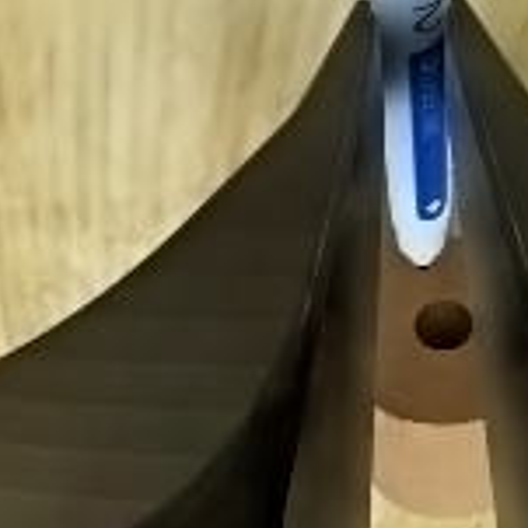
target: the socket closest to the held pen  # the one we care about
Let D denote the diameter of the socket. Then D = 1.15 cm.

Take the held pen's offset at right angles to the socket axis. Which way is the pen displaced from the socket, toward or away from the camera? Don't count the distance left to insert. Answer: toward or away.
away

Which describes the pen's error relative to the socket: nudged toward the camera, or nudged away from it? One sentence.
It's nudged away from the camera.

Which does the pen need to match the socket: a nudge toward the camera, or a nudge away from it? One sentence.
It needs a nudge toward the camera.

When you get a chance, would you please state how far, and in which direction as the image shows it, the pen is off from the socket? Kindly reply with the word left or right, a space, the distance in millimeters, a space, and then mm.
left 3 mm

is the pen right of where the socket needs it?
no

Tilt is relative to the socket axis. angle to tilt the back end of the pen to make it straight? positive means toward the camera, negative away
-9.5°

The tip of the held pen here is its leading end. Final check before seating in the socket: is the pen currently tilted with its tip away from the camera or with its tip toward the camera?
It is tilted with its tip 9.5° away from the camera.
